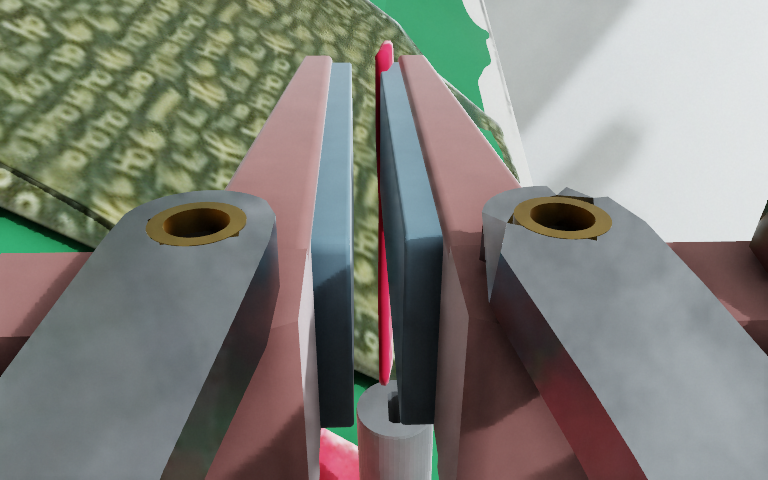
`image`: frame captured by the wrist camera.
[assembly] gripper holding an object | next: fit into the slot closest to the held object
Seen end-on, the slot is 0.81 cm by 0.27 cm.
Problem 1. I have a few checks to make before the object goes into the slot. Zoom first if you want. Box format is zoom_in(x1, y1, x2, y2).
zoom_in(250, 230, 490, 470)
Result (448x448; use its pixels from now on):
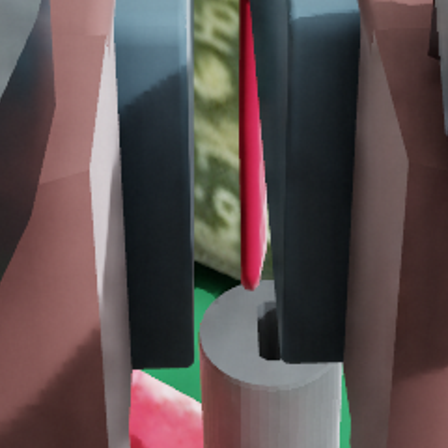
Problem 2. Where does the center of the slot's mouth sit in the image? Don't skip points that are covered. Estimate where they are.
(270,330)
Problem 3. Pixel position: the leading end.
(253,274)
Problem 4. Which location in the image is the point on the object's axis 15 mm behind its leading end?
(254,149)
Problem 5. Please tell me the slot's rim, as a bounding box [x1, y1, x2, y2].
[256, 301, 285, 360]
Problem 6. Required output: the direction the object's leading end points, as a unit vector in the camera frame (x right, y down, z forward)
[0.00, 0.90, 0.44]
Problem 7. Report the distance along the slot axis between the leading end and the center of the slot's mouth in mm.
3.3 mm
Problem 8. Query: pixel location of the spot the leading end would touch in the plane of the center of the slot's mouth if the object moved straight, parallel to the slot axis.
(254,297)
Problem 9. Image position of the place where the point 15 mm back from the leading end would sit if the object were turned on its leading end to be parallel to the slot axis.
(252,158)
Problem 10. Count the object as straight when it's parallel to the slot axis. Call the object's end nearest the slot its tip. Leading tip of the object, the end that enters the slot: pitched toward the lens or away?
Toward the lens
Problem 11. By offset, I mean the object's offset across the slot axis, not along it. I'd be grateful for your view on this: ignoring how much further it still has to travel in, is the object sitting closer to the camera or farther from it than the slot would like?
farther
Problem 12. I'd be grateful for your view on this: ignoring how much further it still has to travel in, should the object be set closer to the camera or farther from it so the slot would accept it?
closer
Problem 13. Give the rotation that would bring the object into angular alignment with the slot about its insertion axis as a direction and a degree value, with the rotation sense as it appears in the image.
anticlockwise 12 deg
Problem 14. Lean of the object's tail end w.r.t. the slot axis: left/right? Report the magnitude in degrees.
1° right
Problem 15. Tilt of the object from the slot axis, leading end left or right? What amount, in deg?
1° left
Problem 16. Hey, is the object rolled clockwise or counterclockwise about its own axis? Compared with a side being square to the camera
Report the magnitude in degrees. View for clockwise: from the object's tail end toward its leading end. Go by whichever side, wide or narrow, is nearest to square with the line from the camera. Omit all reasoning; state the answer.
10° clockwise
